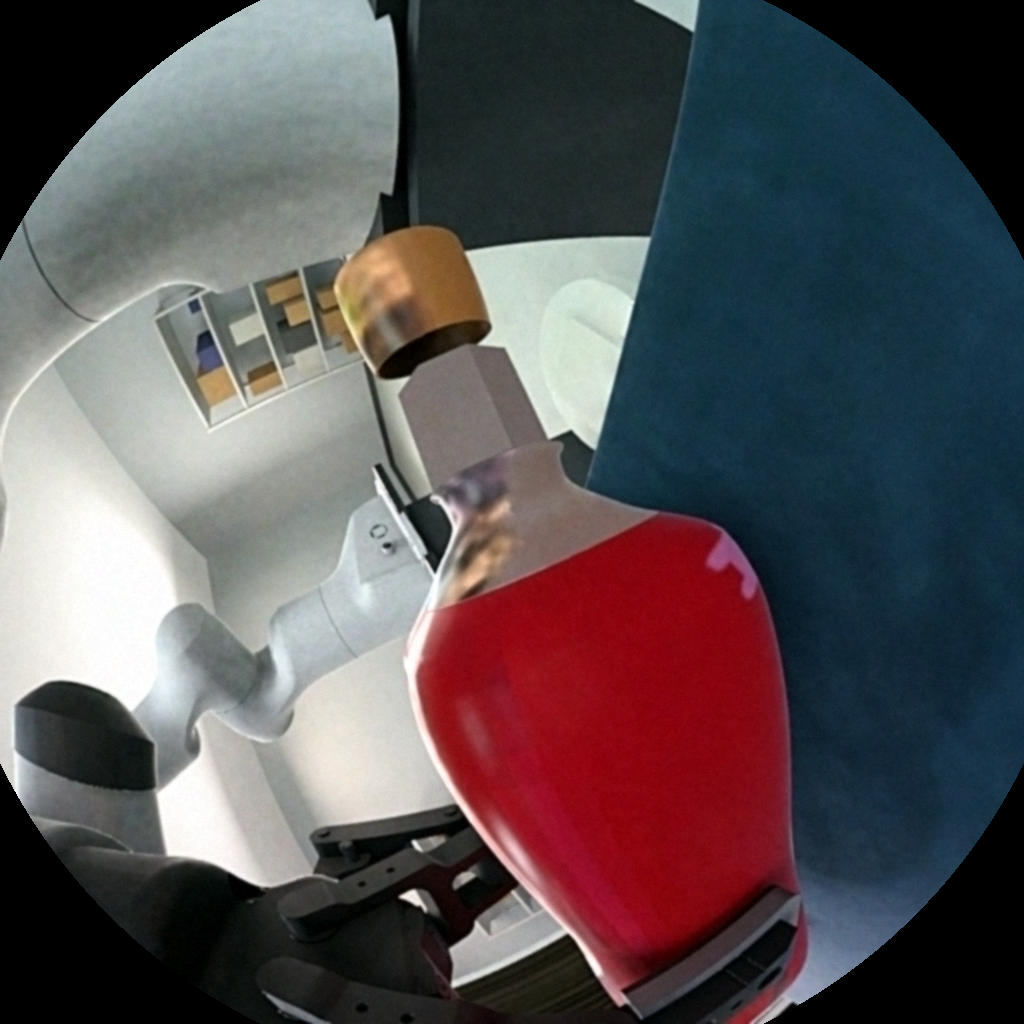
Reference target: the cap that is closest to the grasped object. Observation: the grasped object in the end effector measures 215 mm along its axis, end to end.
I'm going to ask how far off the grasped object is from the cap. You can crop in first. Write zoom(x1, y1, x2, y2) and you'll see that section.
zoom(160, 220, 720, 780)
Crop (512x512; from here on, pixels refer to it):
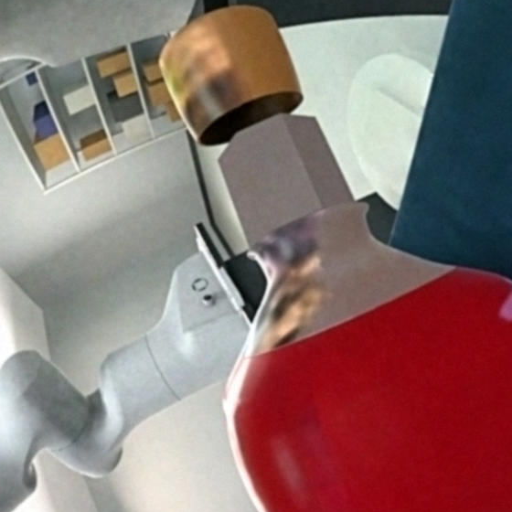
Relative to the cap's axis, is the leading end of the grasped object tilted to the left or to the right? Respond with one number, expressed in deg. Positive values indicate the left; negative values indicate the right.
-1
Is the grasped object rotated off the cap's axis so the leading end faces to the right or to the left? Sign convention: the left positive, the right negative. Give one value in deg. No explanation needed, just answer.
-1
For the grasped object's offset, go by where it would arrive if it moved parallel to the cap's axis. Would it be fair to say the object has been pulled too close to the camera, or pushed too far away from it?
pulled
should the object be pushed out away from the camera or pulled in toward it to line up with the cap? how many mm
pushed out away from the camera, 3 mm
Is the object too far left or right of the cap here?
right
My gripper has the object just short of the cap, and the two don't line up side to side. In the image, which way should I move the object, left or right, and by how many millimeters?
Left, 2 mm
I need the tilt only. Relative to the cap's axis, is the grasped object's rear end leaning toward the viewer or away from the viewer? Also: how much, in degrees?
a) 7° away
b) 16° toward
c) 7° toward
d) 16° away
b
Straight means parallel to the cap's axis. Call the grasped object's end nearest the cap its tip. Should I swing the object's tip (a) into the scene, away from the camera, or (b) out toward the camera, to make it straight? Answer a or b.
b
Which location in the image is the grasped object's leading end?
(270, 145)
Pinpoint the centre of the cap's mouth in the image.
(250, 120)
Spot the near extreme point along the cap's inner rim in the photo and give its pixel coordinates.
(242, 104)
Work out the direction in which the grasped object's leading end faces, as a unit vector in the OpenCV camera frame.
[-0.39, -0.92, 0.11]
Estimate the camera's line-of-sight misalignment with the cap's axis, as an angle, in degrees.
73°
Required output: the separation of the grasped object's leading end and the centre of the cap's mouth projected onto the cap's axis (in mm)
9 mm
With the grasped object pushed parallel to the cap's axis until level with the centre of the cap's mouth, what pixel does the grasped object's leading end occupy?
(255, 113)
